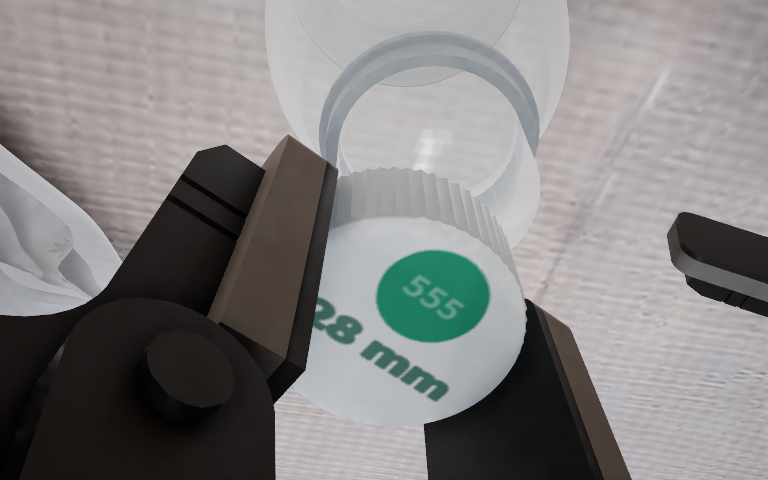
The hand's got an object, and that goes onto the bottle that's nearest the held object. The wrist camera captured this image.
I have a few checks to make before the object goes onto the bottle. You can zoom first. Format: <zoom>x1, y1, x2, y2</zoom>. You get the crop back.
<zoom>210, 0, 640, 430</zoom>
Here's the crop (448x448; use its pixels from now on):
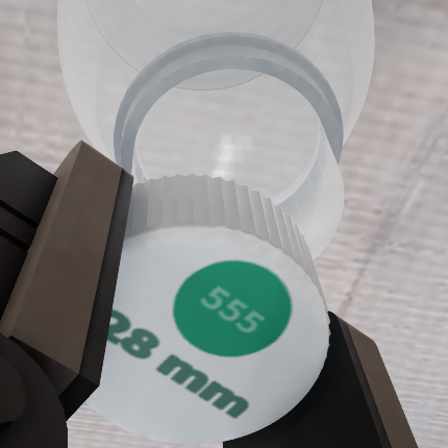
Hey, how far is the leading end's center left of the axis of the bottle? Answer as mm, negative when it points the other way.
6.1
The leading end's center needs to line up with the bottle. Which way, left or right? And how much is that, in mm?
Right, 6.1 mm
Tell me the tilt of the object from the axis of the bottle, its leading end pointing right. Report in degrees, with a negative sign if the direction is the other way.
-0.5
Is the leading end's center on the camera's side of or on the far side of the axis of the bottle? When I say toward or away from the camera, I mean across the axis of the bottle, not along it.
Far side
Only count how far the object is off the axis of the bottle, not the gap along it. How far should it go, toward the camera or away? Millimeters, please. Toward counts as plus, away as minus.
+8.7 mm
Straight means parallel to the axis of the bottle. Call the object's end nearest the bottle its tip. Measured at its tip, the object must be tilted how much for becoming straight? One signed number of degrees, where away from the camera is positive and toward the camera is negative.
-6.6°
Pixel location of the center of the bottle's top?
[236, 208]
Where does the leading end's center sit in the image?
[189, 285]
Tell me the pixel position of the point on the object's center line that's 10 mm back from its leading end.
[189, 334]
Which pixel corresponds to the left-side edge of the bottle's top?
[127, 212]
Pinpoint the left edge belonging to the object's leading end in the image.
[66, 290]
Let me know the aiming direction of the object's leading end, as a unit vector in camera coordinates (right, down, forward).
[0.01, -0.51, 0.86]
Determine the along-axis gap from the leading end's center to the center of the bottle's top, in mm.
3.8 mm
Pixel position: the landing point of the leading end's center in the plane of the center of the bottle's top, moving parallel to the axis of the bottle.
[189, 266]
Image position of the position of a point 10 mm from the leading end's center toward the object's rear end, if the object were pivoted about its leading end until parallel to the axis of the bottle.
[188, 342]
